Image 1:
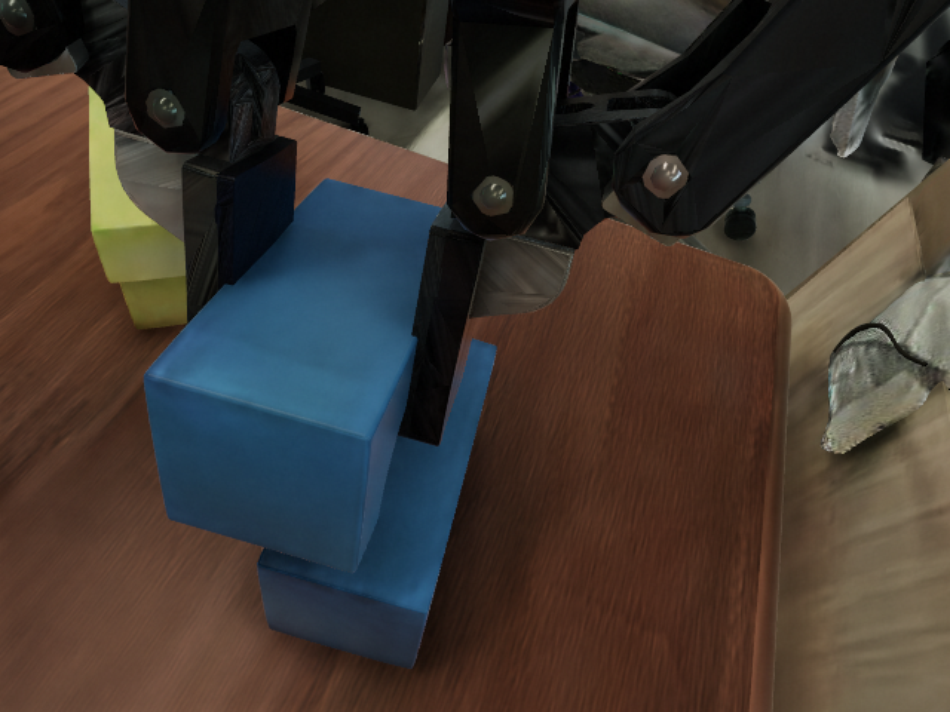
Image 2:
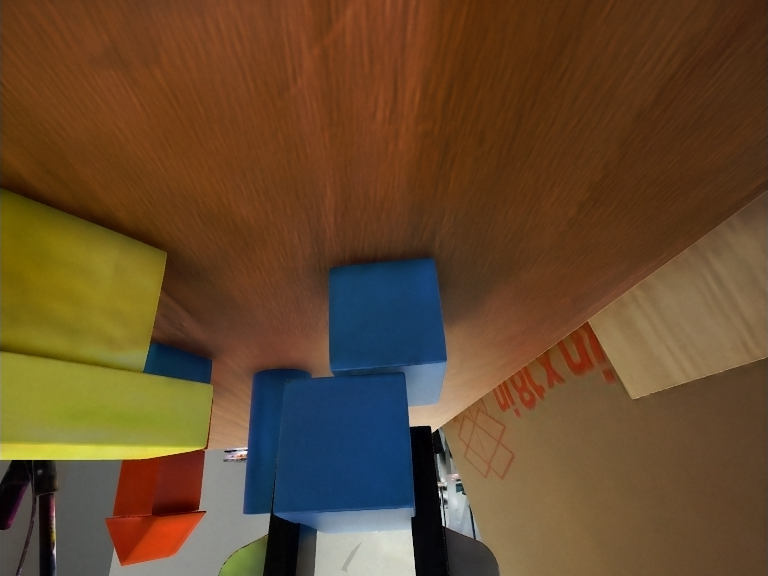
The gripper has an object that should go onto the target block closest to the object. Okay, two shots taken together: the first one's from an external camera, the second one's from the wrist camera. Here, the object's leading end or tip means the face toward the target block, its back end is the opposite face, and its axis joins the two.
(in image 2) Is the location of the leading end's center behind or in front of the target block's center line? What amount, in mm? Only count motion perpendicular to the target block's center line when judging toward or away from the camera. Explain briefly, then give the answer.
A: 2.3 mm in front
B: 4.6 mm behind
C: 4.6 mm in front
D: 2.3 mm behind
Image 2: leading end at x=359, y=412, target block at x=395, y=391
Image 1: leading end at x=334, y=411, target block at x=395, y=438
Let g be the gap along the axis, d the offset away from image 2's camera, and s the offset to the right in image 2
s ≈ -11.1 mm
In image 2 it looks 5.3 mm out along the axis: 0.98 g + 0.19 d + 0.01 s = 5.3
In image 1 it looks 3.5 mm out along the axis: 0.57 g - 0.79 d - 0.22 s = 3.5
Solving: g = 5.1 mm, d = 2.3 mm
So: D
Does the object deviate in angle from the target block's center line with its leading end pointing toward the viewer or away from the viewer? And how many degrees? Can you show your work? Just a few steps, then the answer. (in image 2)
If it were straight, the object would be seen about 81° from end-on
It's seen about 73° from end-on
Its back end leans 81 - 73 = 8° toward the viewer, so its leading end points away from the viewer
So: 8° away
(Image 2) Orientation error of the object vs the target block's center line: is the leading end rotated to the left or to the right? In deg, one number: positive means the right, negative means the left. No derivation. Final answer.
1
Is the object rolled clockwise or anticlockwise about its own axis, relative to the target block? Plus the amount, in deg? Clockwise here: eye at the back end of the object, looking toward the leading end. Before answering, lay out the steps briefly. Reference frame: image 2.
Across its leading end, its midline runs from x=310, y=415 to x=407, y=409
Matched to the target block, that would run from x=311, y=415 to x=407, y=409
So it's rolled about 1° clockwise
So: 1° clockwise
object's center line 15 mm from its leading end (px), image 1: x=338, y=347
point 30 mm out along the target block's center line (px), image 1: x=408, y=326
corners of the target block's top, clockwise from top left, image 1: x=370, y=309, x=500, y=343, x=429, y=615, x=251, y=567
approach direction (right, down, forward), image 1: [-0.15, 0.65, 0.74]
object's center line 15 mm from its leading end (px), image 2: x=359, y=466
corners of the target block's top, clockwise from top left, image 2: x=327, y=371, x=449, y=361, x=439, y=404, x=360, y=410
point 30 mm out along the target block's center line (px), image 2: x=403, y=504
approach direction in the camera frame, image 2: [-0.06, -0.90, 0.43]
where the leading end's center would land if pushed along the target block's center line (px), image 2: x=358, y=395
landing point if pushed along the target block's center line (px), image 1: x=334, y=428
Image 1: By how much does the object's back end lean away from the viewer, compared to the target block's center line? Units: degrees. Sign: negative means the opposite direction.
9
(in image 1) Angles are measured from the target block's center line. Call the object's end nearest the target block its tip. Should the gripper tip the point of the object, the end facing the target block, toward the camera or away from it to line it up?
Away from it
